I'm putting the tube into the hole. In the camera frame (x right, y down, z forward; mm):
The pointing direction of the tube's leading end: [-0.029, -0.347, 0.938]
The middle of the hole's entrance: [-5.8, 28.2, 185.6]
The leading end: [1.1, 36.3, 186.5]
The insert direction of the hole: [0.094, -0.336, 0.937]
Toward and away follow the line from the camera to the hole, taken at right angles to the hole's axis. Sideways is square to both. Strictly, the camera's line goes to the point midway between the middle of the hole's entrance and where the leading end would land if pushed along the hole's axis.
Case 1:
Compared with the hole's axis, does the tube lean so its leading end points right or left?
left
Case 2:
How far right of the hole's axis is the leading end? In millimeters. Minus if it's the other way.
8.4
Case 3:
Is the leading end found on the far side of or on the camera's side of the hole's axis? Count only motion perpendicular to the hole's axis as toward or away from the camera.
far side
